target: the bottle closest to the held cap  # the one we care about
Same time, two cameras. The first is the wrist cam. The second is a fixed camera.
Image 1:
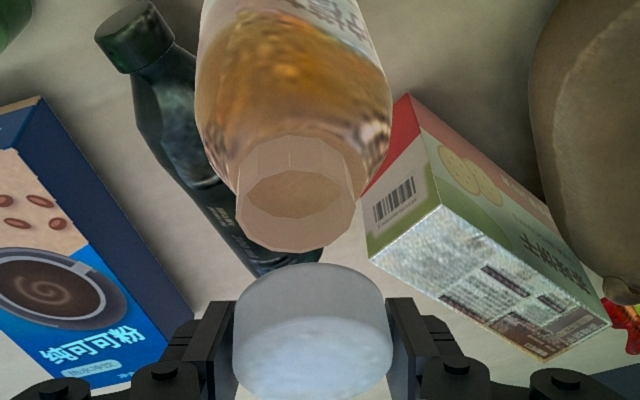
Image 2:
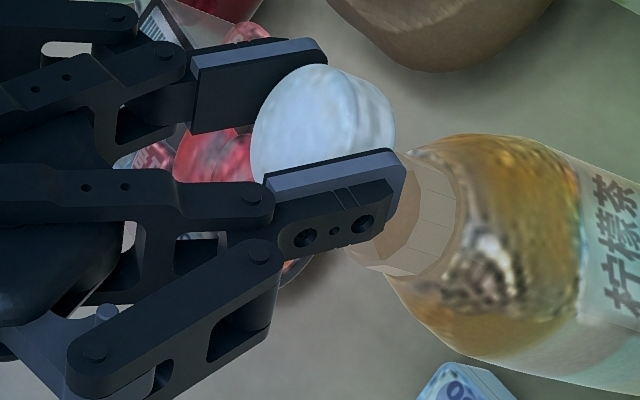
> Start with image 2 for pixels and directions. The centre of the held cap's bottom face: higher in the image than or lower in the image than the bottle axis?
higher
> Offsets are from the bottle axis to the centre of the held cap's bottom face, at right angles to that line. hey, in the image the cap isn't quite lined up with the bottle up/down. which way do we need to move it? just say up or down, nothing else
down
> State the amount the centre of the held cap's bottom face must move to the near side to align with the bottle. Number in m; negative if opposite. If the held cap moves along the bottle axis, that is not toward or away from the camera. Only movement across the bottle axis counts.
-0.0041
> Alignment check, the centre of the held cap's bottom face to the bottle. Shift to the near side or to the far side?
far side
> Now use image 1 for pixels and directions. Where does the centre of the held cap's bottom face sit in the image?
[309, 311]
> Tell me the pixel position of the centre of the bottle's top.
[295, 212]
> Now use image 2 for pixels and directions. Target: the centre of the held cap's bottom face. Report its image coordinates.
[342, 150]
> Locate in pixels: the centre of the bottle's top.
[379, 209]
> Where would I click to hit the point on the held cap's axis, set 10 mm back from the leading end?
[316, 140]
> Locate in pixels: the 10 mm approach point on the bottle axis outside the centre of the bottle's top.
[355, 201]
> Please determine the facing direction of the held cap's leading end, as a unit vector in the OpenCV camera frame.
[0.70, 0.23, 0.67]
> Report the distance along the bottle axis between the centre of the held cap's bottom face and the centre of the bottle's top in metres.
0.0243 m
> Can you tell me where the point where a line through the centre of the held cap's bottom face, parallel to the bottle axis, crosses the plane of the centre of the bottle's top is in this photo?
[403, 171]
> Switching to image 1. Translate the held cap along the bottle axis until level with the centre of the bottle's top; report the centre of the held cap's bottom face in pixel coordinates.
[305, 244]
